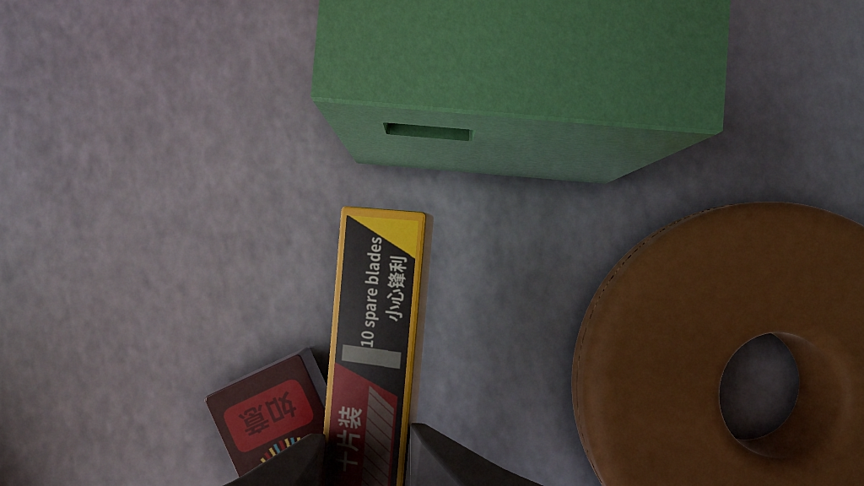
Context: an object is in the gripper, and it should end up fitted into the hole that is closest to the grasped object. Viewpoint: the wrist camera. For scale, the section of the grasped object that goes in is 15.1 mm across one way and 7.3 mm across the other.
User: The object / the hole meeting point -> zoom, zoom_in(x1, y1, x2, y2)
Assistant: zoom_in(110, 10, 580, 480)
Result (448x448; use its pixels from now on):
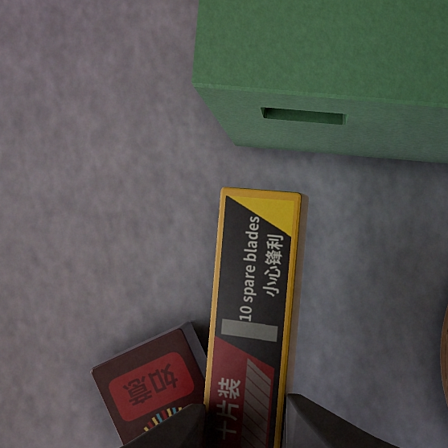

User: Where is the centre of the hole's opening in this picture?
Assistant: (304, 116)

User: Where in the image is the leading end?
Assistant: (265, 190)

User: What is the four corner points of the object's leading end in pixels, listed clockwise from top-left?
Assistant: (220, 186), (302, 192), (309, 194), (233, 188)

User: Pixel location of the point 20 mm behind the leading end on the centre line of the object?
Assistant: (257, 298)

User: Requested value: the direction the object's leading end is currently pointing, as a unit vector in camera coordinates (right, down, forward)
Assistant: [0.08, -1.00, -0.02]

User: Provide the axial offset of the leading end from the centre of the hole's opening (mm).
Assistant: 14.5

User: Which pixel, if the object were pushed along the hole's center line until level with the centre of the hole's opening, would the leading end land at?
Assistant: (272, 112)

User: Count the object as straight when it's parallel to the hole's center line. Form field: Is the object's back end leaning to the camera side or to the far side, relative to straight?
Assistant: The back end leans 4° to the far side.

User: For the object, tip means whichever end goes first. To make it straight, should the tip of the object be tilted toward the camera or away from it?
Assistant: The tip should be tilted 4° away from the camera.

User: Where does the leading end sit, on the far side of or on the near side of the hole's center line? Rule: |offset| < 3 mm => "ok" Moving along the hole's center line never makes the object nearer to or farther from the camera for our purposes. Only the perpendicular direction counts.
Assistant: ok

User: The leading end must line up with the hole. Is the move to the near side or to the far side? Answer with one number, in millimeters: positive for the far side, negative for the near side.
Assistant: 0.3

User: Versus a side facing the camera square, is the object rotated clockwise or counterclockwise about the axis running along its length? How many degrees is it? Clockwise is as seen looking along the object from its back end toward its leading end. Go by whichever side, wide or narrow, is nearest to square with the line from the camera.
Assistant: 16° counterclockwise

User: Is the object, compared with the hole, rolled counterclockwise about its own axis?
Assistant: yes

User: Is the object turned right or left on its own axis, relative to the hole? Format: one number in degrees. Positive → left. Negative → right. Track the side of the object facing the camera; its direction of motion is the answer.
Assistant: 11

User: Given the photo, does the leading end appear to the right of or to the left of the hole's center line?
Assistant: left

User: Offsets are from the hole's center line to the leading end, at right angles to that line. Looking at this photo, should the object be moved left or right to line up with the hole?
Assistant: It should be moved right.
